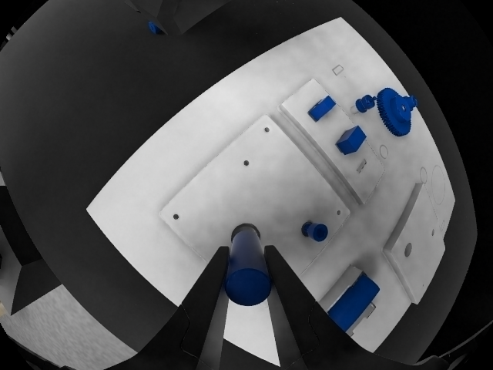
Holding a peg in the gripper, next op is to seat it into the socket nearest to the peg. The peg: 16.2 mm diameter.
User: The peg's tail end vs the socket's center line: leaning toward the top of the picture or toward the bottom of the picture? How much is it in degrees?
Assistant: Down, 5.6 degrees
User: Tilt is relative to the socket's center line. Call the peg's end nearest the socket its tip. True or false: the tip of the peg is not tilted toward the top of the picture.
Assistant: False
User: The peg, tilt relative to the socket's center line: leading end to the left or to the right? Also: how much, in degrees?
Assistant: Right, 9.8 degrees
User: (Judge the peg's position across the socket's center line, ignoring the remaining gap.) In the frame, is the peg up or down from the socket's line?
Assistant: It's up from the line in the frame.
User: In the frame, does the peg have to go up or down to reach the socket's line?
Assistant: It has to go down in the frame.
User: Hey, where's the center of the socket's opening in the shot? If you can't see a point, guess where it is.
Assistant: (245, 238)
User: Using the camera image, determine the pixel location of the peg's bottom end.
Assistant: (246, 243)
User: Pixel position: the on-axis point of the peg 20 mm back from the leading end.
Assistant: (246, 257)
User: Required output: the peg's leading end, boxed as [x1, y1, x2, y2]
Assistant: [232, 230, 260, 256]
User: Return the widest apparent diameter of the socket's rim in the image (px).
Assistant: 24 px
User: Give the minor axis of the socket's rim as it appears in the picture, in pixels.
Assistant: 23 px
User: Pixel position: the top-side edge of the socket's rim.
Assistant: (245, 226)
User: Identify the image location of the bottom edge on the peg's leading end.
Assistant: (246, 256)
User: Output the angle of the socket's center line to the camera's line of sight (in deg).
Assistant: 16.0 degrees
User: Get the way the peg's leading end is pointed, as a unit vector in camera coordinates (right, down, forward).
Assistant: [-0.01, -0.04, 1.00]
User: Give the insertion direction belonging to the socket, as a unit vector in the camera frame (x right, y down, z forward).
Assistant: [-0.18, 0.06, 0.98]
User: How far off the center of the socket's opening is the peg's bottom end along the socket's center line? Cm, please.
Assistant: Hard to tell at this size: probably 1.40 to 2.90 cm. A closer look would help.
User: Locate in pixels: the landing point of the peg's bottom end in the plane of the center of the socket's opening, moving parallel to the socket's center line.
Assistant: (239, 235)
